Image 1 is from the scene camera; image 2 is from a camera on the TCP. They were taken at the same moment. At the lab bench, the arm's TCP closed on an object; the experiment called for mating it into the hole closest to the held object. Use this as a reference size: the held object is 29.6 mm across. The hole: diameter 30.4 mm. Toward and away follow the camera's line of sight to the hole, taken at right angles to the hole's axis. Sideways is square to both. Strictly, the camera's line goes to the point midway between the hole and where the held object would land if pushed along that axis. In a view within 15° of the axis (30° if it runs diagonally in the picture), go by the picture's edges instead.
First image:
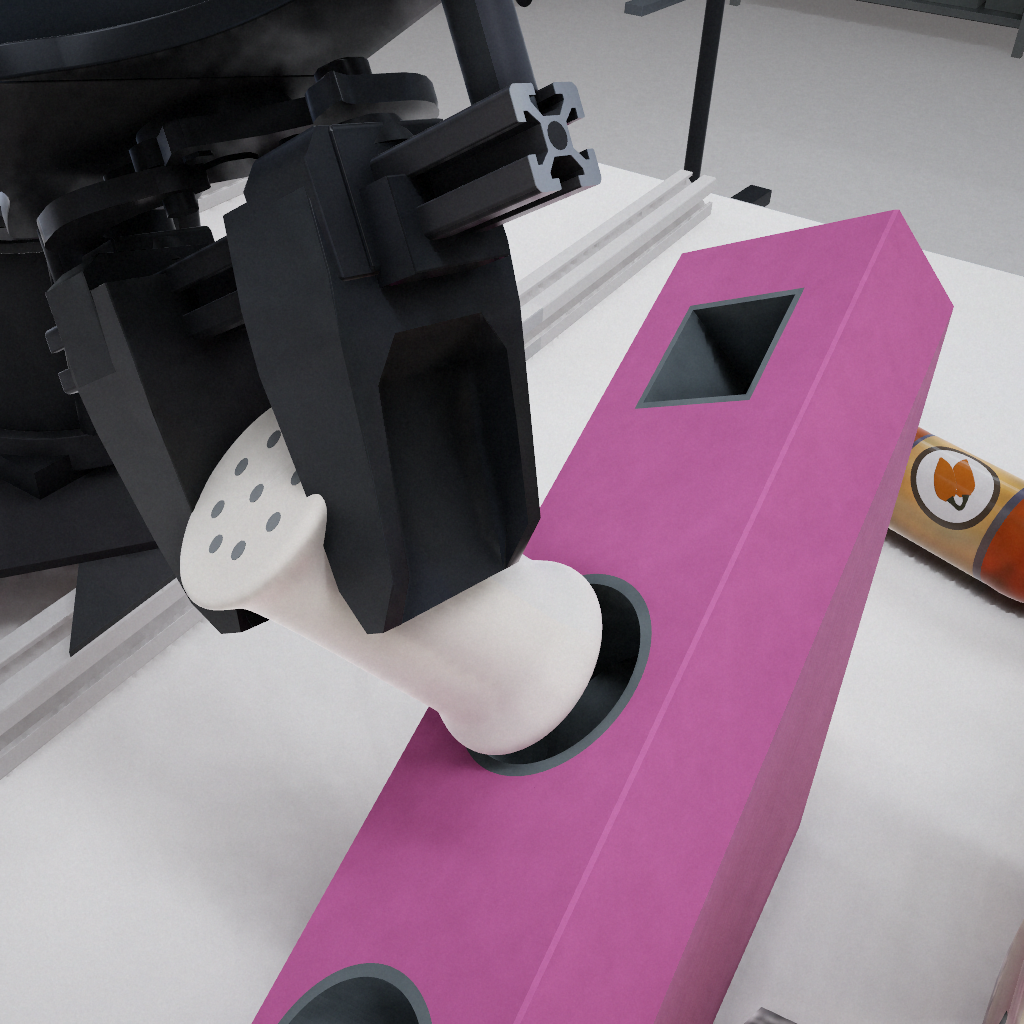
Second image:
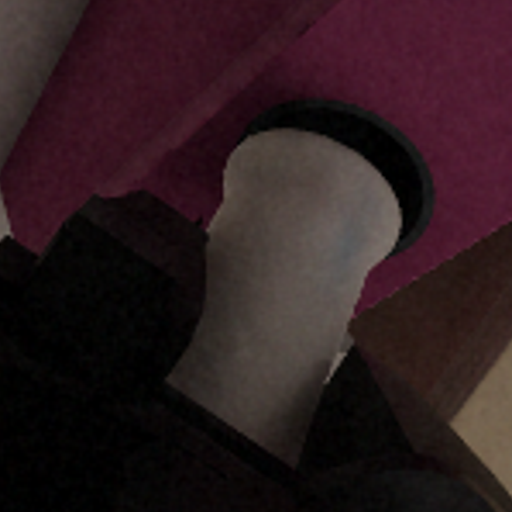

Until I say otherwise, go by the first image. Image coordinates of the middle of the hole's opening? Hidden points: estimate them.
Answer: (551, 670)
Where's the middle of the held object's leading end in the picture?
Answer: (522, 658)
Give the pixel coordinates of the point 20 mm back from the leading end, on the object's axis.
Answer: (426, 598)
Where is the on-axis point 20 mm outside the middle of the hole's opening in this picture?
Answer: (466, 592)
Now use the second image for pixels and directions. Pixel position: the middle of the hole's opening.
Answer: (331, 185)
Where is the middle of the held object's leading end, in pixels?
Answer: (313, 197)
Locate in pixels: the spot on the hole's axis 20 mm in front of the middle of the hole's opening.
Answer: (299, 271)
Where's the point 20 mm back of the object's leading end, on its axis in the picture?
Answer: (267, 295)
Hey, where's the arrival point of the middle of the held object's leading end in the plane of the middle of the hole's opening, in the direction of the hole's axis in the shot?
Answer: (319, 180)
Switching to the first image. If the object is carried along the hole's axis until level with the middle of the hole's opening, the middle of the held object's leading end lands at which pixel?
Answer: (539, 674)
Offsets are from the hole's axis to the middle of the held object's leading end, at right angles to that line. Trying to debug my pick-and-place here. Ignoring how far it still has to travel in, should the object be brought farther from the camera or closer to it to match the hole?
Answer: Closer
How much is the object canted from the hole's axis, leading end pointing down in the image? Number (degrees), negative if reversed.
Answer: -8
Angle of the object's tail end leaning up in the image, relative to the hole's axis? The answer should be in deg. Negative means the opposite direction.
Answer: -8
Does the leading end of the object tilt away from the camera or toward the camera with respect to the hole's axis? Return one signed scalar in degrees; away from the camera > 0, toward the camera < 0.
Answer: 4
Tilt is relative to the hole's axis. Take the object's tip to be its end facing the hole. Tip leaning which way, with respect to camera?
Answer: Away from the camera.
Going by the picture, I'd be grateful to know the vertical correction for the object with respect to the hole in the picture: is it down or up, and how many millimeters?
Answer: Up, 1.6 mm
